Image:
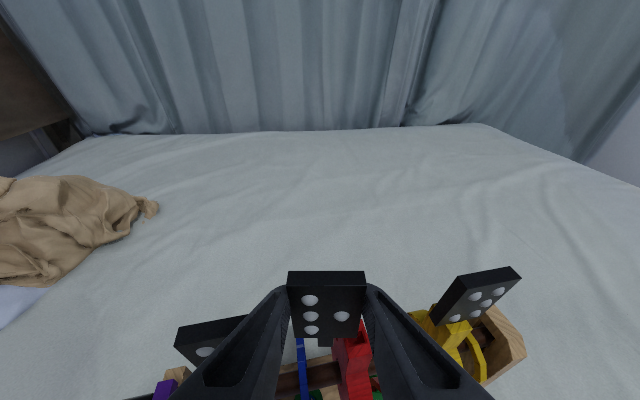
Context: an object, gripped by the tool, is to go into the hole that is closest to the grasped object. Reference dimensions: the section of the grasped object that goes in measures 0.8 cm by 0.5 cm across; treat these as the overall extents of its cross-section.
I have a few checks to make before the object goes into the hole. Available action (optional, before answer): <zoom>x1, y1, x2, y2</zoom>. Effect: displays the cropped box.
<zoom>250, 250, 400, 400</zoom>
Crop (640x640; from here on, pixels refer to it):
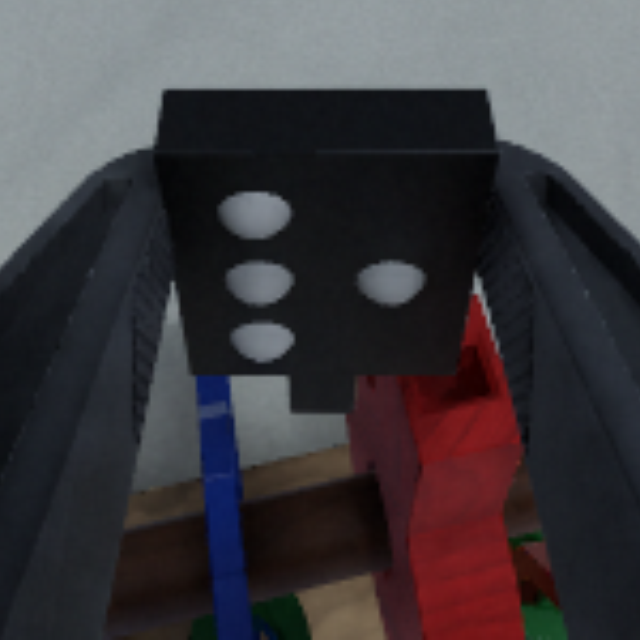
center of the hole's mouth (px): (451, 372)
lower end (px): (321, 400)
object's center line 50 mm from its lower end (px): (325, 165)
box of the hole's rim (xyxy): [406, 336, 497, 410]
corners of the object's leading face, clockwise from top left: (293, 382), (349, 382), (350, 418), (293, 418)
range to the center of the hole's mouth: 14.4 cm
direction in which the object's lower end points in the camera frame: [0.01, 0.82, 0.57]
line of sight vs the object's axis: 21°
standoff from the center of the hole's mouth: 3.1 mm
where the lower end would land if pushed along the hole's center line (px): (321, 411)

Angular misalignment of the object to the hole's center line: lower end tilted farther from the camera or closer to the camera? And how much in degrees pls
0°

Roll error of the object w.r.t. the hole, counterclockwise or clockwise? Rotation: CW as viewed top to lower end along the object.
clockwise

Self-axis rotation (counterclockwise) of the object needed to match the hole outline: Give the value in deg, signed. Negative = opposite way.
11

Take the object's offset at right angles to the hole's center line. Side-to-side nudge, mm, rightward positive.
15.6 mm

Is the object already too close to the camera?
Yes

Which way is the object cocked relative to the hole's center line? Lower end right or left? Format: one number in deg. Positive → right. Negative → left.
1
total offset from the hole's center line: 17.6 mm
